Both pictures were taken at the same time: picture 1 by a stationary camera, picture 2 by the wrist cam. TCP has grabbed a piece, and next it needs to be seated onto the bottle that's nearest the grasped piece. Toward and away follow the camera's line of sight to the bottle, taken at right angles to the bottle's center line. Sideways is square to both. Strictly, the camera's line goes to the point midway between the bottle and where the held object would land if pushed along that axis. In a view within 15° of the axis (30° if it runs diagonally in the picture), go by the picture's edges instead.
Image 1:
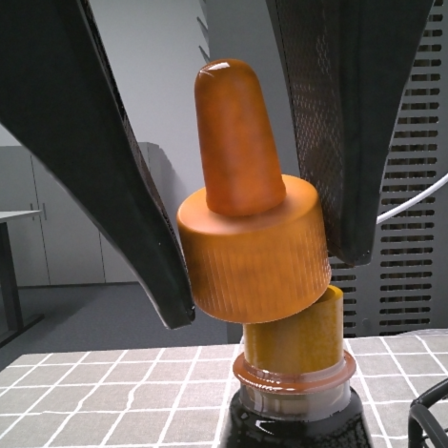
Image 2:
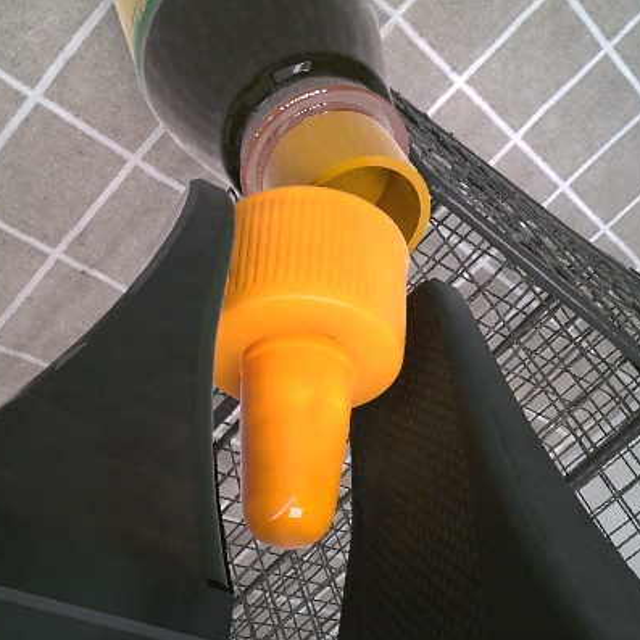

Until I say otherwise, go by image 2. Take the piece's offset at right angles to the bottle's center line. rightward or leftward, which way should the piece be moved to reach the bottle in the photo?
rightward

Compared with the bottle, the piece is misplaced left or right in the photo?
Left

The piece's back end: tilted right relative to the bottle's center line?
No

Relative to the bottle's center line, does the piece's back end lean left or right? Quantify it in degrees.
Left, 21 degrees

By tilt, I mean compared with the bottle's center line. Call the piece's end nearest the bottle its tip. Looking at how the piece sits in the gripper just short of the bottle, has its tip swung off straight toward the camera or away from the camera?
Its tip has swung 3° toward the camera.
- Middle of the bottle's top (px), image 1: [292, 293]
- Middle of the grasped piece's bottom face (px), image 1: [261, 279]
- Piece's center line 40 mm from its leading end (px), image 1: [229, 96]
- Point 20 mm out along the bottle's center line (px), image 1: [289, 212]
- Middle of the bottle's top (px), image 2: [359, 223]
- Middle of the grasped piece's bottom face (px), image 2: [306, 258]
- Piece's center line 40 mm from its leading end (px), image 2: [291, 496]
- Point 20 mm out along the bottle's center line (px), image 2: [404, 298]
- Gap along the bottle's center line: 5.8 mm
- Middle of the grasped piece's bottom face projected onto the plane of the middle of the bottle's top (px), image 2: [296, 238]
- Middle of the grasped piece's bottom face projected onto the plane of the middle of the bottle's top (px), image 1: [262, 303]

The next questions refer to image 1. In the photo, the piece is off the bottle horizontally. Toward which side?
The left side

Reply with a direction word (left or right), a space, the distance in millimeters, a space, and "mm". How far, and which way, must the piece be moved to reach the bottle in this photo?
right 7.2 mm
